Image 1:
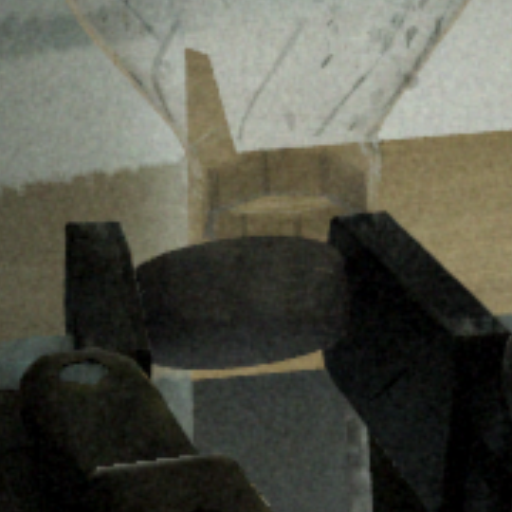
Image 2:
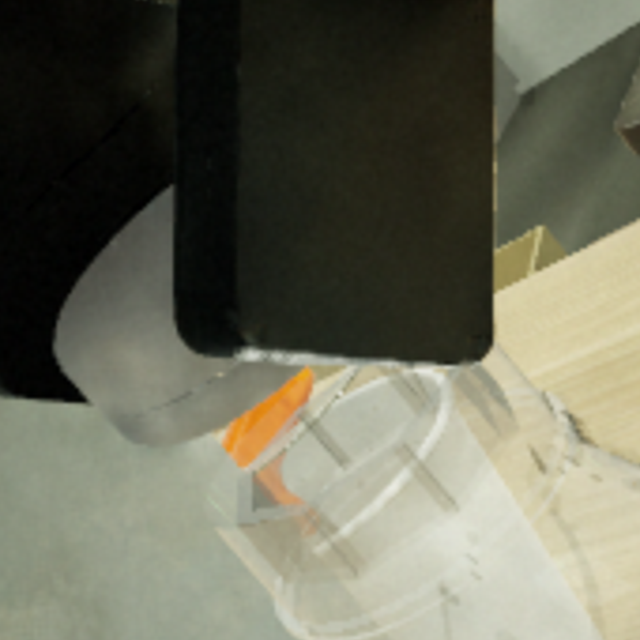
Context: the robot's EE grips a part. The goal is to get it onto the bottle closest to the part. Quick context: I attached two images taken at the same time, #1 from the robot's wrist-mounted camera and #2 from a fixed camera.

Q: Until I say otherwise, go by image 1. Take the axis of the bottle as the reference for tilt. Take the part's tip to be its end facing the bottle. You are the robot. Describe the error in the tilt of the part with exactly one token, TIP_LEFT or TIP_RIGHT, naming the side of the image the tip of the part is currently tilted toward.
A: TIP_LEFT
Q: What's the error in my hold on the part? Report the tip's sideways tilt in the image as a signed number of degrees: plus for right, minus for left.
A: -5°
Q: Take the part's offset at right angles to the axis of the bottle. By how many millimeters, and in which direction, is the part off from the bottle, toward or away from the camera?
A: 5.5 mm toward the camera
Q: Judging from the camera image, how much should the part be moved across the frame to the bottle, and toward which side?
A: 6.5 mm toward the right
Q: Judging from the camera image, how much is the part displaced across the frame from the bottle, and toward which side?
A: 6.5 mm toward the left
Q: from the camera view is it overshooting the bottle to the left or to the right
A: to the left
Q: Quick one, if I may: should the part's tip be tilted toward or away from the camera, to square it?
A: Away
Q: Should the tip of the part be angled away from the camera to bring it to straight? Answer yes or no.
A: yes
